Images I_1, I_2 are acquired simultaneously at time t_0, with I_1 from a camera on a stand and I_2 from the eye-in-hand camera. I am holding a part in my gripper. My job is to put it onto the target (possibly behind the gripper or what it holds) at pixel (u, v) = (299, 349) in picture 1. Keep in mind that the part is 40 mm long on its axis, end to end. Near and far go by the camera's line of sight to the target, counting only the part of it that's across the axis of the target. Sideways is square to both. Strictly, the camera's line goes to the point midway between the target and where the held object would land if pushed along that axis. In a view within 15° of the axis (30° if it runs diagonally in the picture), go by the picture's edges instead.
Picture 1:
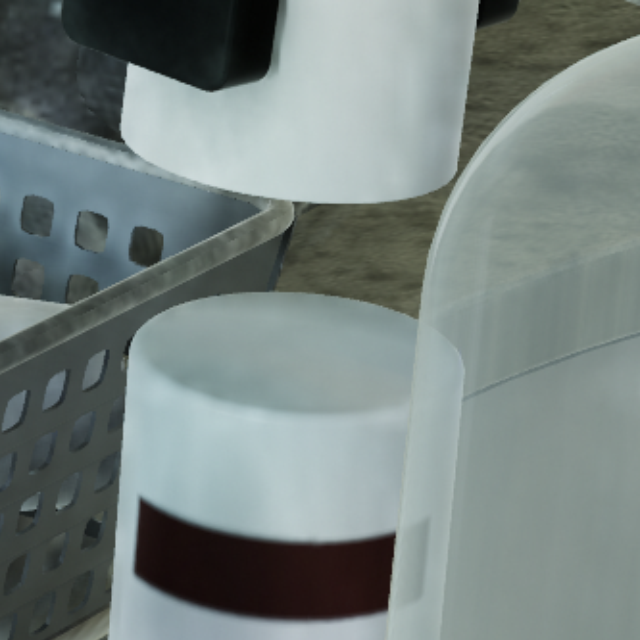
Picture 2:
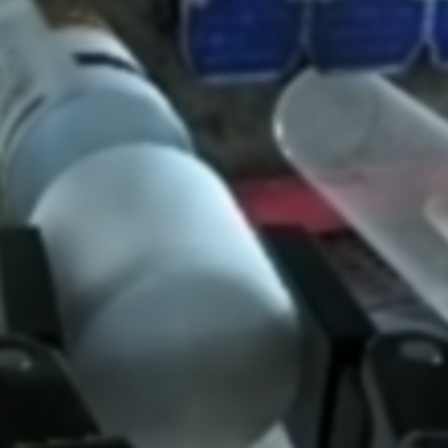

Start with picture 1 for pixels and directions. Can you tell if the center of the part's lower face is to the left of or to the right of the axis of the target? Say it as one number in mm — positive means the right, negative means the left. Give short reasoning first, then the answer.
Leading end at (289, 148), target at (299, 349)
Gap along the axis ≈ 21.3 mm
Pushed straight on, it lands at (273, 345)
Its miss has a component of 27.0 px to the left
Scale that way ≈ 9.82 px/mm
Offset = 27.0 / 9.82 = 2.7 mm
So: -2.7
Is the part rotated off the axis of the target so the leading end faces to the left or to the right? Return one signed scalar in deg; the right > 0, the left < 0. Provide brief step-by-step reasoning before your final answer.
Leading end at (289, 148)
10 mm back along its center line: (300, 53)
If it were straight, that would be at (296, 54)
The difference has a component of 4.0 px to the right
At about 10.02 px/mm, that's 4.0 / 10.02 = 0.4 mm
Its rear end leans asin(0.4 / 10) = 2° that way, so its leading end points to the left
So: -2
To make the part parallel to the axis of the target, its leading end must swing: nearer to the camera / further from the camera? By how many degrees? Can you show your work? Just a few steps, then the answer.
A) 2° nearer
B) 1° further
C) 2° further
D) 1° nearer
If it were straight, the part would be seen about 71° from end-on
It's seen about 73° from end-on
Its rear end leans 73 - 71 = 2° further from the camera, so its leading end points nearer to the camera
So: C
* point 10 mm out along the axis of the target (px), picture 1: (307, 257)
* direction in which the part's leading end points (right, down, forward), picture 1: [-0.11, 0.93, 0.34]
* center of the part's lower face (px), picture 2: (132, 242)
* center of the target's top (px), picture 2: (100, 179)
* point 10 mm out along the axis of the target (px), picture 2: (110, 201)
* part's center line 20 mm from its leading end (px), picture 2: (152, 300)
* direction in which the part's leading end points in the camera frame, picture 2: [-0.02, -0.38, 0.93]
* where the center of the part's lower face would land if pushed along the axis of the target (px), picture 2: (107, 191)
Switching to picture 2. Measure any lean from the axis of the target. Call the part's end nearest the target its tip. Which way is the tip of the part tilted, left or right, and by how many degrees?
Right, 3 degrees
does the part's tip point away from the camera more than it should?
yes
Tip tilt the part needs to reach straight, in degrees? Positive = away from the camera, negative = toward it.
-2°
